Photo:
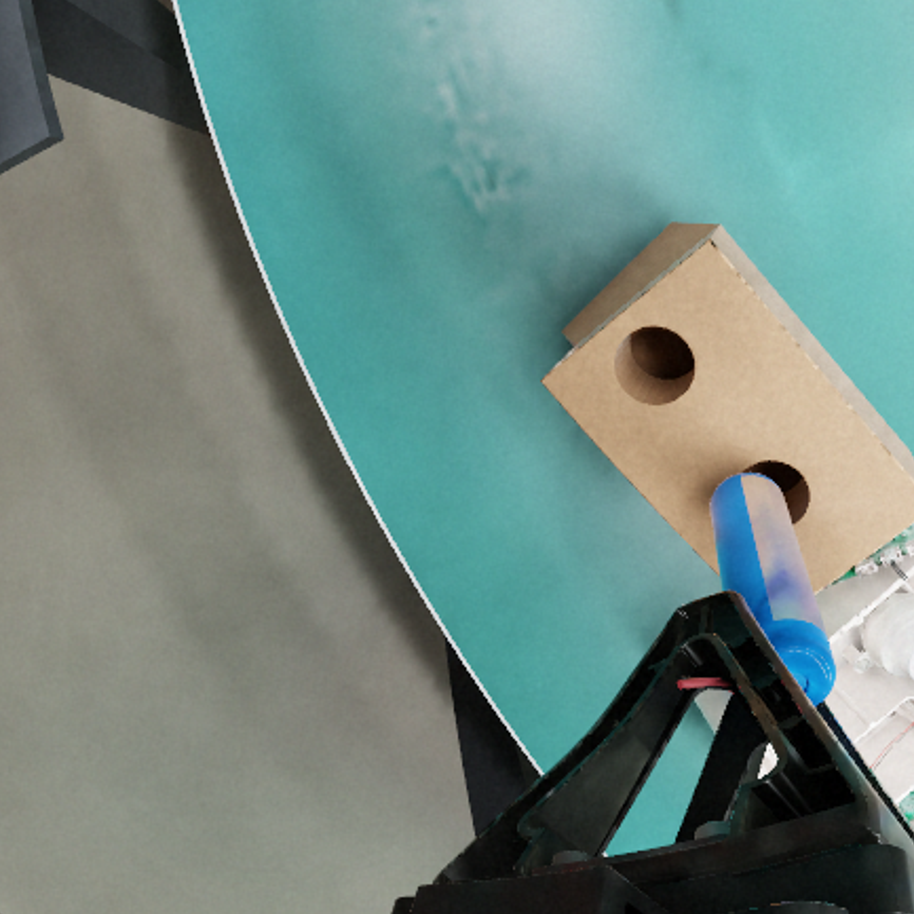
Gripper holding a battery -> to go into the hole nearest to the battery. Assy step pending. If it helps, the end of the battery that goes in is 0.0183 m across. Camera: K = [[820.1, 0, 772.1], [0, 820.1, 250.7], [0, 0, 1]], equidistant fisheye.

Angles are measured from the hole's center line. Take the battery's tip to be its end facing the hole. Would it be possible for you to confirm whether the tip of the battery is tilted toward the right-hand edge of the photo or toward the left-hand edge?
It is tilted toward the left-hand edge.

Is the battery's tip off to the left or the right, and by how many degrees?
The left, 8°

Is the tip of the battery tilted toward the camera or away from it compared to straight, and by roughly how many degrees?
Toward the camera, 7°

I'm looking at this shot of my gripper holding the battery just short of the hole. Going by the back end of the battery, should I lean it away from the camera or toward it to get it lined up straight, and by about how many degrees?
Toward the camera, 7°

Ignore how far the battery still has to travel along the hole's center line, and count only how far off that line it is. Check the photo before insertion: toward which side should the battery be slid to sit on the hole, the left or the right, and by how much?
The right, 6.0 mm

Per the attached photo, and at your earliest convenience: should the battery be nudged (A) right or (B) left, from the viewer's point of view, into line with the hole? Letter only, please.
A
